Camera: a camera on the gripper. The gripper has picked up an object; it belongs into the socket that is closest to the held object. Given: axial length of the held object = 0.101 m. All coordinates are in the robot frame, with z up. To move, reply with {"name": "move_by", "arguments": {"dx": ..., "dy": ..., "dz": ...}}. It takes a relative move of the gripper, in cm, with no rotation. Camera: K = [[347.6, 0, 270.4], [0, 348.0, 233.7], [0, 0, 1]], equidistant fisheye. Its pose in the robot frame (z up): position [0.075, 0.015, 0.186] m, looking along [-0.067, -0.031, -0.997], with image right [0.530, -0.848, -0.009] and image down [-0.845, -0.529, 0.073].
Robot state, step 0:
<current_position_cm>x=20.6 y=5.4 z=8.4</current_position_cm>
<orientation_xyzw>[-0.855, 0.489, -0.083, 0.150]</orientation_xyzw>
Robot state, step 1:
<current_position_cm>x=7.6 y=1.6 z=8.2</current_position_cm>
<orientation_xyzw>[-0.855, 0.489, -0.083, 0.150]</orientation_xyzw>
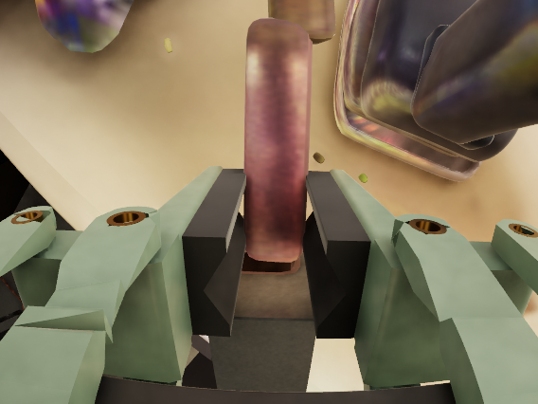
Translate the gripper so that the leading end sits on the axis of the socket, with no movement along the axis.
{"name": "move_by", "arguments": {"dx": 0.3, "dy": 0.6, "dz": -1.1}}
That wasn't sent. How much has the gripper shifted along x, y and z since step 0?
x=-13.0 y=-3.8 z=-0.2
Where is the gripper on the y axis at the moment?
1.6 cm
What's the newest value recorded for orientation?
[-0.855, 0.489, -0.083, 0.150]
